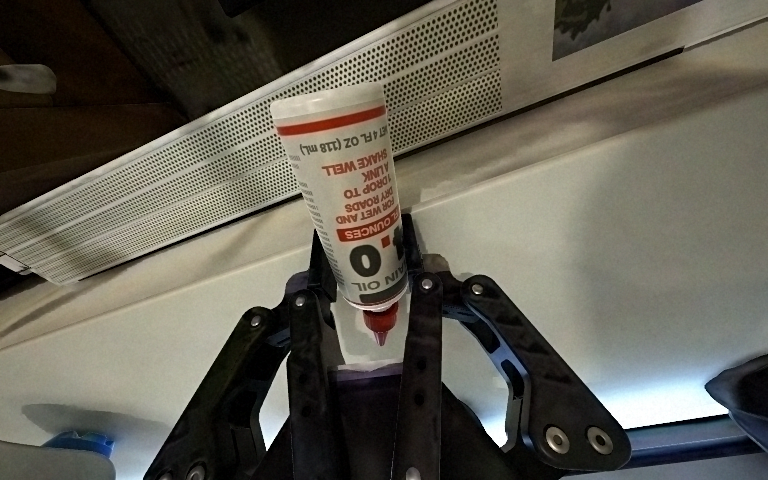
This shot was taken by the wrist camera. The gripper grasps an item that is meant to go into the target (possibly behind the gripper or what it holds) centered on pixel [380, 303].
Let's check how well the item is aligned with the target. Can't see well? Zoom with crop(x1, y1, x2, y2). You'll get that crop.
crop(300, 210, 440, 350)
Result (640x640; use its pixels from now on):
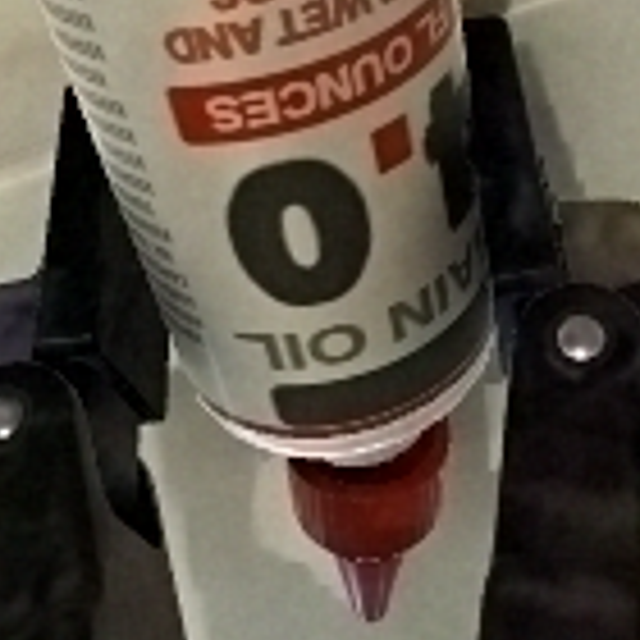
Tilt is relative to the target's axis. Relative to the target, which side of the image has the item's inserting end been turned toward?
Right
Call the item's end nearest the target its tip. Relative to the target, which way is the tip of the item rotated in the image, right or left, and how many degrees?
Right, 9 degrees
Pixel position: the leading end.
[364, 411]
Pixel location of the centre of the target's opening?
[366, 428]
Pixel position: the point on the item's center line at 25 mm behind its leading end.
[331, 282]
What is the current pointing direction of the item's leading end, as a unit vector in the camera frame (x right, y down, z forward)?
[0.16, 0.81, 0.56]
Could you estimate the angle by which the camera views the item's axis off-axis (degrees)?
42 deg
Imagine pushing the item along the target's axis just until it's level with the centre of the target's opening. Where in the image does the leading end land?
[364, 428]
